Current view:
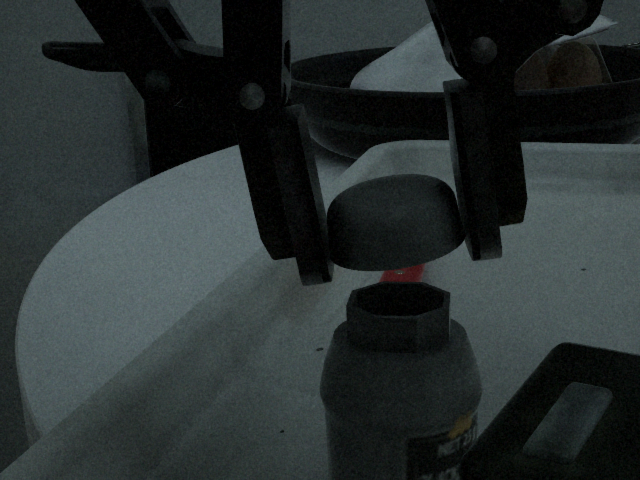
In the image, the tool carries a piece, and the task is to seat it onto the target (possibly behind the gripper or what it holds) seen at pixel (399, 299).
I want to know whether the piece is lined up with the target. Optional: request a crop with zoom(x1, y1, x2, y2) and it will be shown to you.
zoom(260, 110, 500, 350)
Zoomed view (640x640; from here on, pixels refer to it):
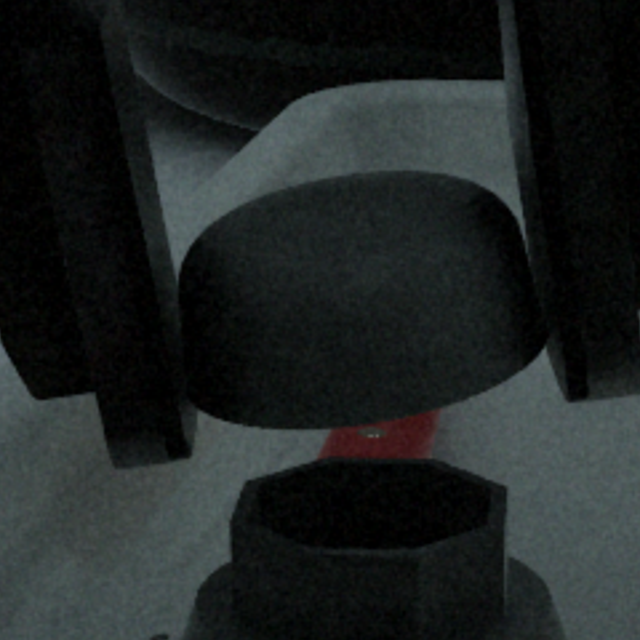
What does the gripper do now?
Tilt the piece's tail end 8.1° right and 3.3° farther from the camera, pivoting on its bottom. Shift the piece 0.16 cm farther from the camera. Then guide it straight on.
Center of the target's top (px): [370, 504]
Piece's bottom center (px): [364, 353]
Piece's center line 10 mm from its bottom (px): [345, 242]
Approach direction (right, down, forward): [0.04, 0.95, 0.30]
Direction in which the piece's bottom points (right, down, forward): [0.18, 0.92, 0.34]
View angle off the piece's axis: 69.1°
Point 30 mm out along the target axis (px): [365, 167]
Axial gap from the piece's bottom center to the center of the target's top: 1.43 cm
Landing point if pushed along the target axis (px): [367, 511]
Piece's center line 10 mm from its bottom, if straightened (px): [362, 239]
